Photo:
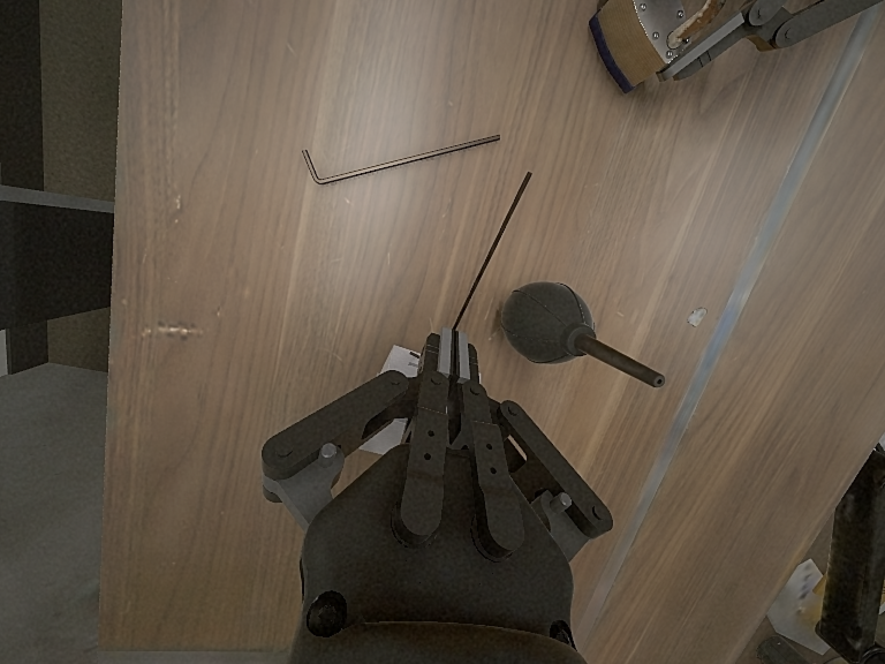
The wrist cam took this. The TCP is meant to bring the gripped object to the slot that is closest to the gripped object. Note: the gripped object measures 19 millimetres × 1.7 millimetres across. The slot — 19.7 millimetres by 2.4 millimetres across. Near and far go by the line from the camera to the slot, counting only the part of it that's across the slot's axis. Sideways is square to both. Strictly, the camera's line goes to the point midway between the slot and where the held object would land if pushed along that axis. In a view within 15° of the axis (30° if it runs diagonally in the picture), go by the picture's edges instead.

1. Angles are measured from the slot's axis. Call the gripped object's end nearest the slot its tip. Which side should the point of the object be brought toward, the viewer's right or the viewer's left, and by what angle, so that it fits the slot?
The viewer's left, 6°
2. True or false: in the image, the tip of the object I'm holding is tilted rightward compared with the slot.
True
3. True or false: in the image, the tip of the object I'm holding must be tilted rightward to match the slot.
False
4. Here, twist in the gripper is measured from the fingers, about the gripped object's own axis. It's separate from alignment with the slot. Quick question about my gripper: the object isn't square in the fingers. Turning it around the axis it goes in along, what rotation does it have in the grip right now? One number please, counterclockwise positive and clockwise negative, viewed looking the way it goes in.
-15°
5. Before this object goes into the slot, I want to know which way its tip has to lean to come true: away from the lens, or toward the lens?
Away from the lens
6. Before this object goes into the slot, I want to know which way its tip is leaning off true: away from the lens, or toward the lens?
Toward the lens
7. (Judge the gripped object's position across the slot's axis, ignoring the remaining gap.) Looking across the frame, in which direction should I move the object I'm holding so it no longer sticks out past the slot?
To the right.
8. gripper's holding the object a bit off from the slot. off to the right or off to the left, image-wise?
to the left
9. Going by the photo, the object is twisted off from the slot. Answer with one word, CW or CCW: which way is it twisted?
CW
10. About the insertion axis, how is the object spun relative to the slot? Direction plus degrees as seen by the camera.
CW 15°
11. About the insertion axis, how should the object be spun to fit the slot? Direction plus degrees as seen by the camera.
CCW 15°
